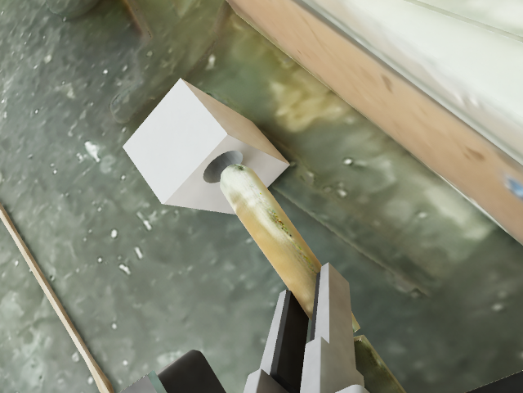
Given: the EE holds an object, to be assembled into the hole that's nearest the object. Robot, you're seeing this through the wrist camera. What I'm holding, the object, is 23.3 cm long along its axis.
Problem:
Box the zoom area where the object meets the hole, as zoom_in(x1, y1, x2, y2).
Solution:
zoom_in(180, 100, 380, 300)
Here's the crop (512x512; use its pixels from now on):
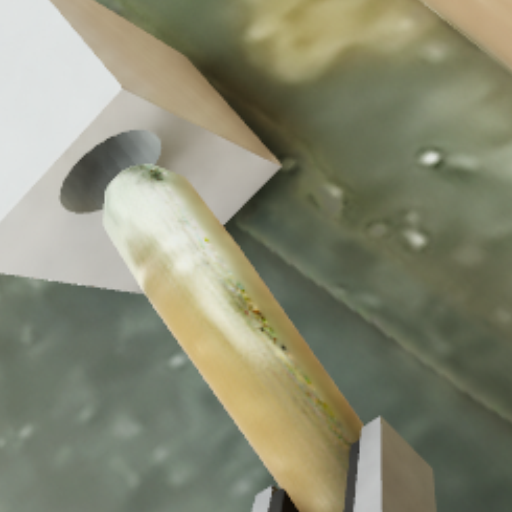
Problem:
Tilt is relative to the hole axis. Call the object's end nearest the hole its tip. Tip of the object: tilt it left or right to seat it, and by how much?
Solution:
Left by 3.7°
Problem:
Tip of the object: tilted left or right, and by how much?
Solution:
Right by 3.7°
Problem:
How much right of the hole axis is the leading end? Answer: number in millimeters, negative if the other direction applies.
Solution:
1.9
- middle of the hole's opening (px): [111, 172]
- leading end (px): [131, 181]
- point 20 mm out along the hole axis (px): [170, 246]
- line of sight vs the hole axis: 61.9°
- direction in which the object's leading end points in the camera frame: [-0.54, -0.75, 0.38]
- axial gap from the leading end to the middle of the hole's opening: 3.2 mm
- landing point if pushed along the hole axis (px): [122, 170]
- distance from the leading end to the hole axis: 2.8 mm
